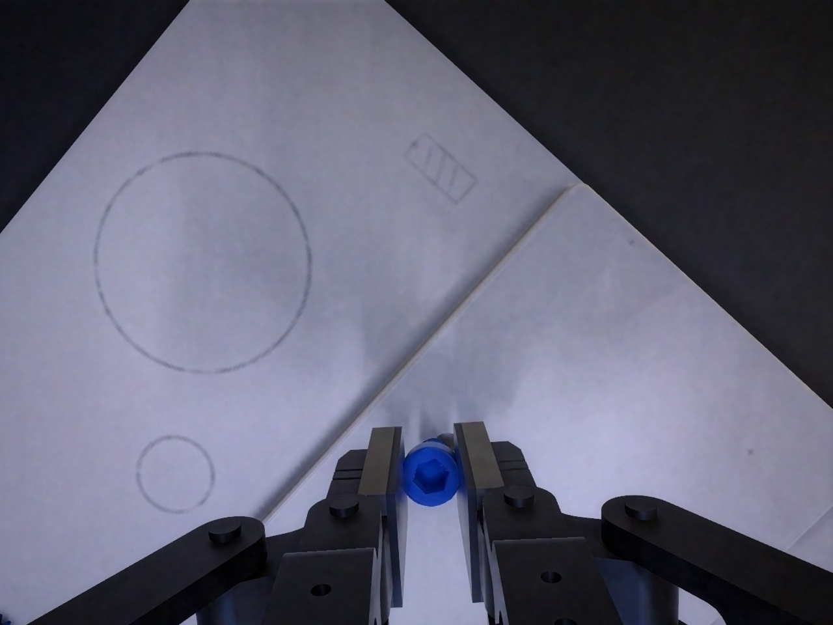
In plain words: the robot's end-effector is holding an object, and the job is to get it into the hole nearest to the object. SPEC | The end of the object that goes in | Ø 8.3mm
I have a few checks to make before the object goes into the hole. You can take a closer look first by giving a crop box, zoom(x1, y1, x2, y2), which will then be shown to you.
zoom(380, 410, 490, 520)
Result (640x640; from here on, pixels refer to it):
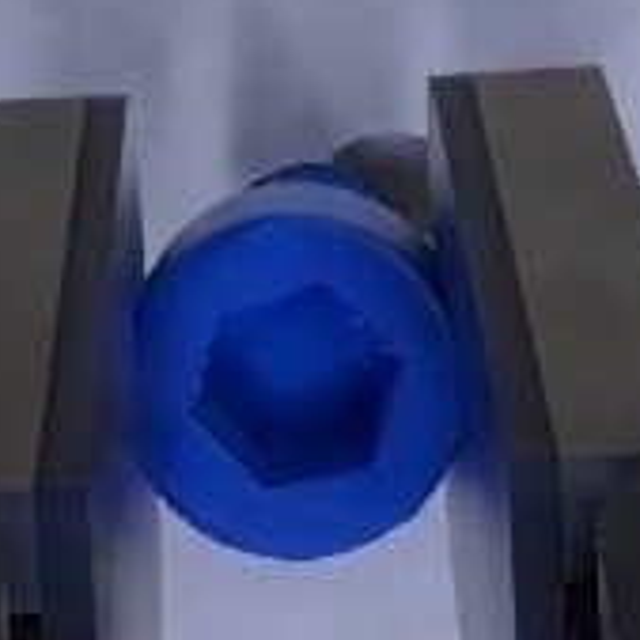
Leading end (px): (312, 255)
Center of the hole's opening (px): (395, 231)
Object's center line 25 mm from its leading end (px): (293, 374)
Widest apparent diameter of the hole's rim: 198 px
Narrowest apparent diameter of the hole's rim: 191 px
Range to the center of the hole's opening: 18.5 cm
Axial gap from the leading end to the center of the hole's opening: 6 mm
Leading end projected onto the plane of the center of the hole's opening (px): (316, 219)
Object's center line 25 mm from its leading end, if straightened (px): (292, 448)
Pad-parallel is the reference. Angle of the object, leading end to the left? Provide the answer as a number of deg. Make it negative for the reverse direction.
-3
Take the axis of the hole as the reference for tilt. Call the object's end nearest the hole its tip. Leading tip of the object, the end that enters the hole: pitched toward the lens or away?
Away
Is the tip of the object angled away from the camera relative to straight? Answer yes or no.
yes
